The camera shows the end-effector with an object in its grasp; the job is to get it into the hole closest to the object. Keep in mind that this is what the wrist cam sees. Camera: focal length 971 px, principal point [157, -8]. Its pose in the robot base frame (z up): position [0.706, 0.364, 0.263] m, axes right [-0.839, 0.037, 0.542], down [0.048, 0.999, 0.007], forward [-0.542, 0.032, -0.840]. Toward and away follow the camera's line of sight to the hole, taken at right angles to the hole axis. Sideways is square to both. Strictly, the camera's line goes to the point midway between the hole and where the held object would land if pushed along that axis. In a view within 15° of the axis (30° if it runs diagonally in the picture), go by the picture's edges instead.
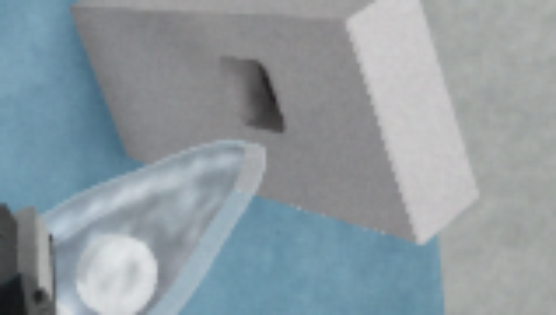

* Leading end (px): [251, 146]
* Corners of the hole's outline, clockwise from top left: [214, 55], [262, 60], [288, 134], [240, 125]
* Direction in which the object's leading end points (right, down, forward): [0.74, -0.51, 0.44]
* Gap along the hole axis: 10.1 mm
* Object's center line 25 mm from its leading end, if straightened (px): [169, 202]
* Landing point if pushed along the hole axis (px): [282, 125]
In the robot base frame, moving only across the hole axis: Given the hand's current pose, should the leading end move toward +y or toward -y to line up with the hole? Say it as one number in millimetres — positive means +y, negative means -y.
-7.0
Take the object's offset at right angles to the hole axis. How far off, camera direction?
4.0 mm too close to the camera.
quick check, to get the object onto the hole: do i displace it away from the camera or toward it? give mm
away from the camera, 4.0 mm
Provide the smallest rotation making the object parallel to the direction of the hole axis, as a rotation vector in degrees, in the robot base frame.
[1, -1, -7]
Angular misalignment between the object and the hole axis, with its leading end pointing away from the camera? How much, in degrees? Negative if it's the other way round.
-4
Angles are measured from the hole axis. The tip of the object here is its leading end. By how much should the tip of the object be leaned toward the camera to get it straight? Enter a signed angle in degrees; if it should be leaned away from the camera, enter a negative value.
-4°
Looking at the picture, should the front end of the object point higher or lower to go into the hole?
lower
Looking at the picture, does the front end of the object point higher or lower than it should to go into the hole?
higher
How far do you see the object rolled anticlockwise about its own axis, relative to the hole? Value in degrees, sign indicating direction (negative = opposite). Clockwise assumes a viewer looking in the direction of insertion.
4
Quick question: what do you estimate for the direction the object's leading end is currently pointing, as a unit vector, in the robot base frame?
[-0.88, -0.47, 0.03]
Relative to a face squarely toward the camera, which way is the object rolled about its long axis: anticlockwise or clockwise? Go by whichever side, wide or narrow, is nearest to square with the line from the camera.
Clockwise
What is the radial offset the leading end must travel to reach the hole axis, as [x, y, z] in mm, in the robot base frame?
[2.8, -7.0, -8.1]
